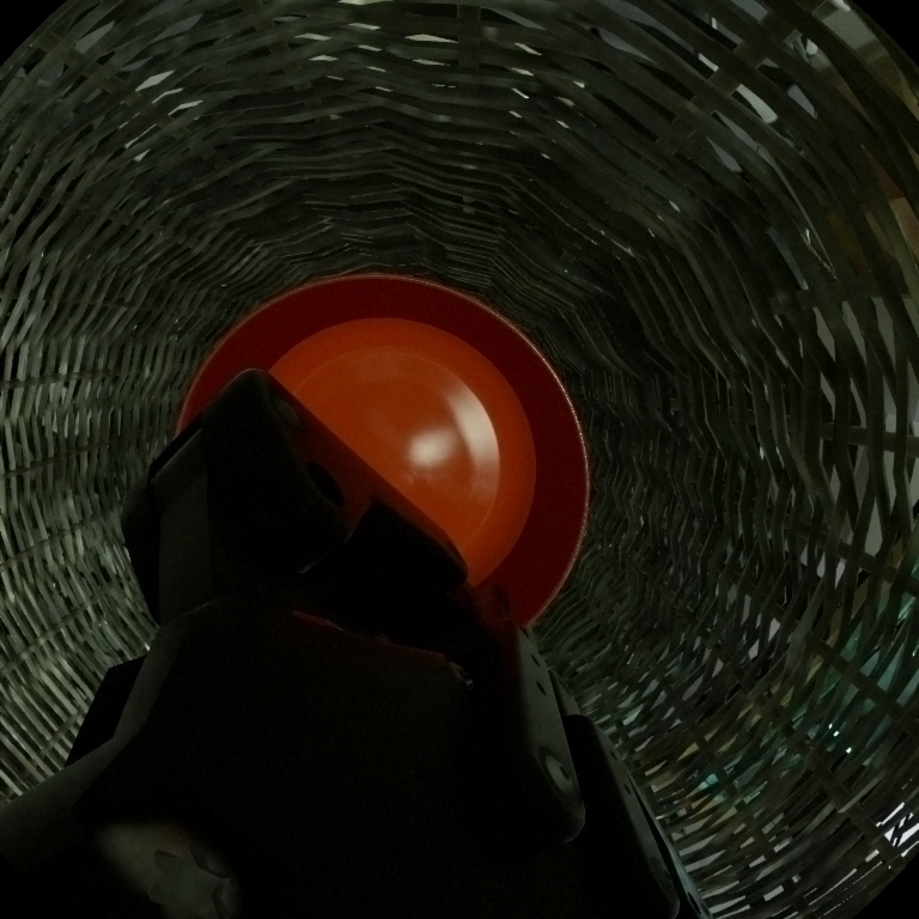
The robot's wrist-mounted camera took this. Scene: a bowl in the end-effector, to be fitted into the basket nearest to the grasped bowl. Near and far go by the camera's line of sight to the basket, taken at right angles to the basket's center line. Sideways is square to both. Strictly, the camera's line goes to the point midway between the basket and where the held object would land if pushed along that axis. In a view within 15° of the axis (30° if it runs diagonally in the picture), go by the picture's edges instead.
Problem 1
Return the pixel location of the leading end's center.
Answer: (384, 468)
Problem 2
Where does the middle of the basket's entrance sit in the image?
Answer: (375, 492)
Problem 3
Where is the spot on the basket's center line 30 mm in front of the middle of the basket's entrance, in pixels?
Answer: (364, 522)
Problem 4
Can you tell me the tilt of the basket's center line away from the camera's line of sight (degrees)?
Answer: 23°
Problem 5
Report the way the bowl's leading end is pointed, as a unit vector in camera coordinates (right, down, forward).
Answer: [-0.07, -0.21, 0.98]
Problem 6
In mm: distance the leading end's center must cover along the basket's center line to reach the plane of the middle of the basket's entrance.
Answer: 25.9 mm
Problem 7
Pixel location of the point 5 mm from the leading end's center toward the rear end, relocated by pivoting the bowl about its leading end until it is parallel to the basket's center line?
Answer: (382, 473)
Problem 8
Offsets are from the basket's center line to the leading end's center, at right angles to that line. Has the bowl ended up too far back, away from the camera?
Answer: No
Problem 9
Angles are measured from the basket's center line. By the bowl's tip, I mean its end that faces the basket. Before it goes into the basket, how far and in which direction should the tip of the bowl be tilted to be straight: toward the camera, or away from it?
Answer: 5° toward the camera
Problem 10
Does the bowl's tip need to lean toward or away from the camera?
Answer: It needs to lean toward the camera.
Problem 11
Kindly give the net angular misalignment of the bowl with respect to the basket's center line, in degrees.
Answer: 5°
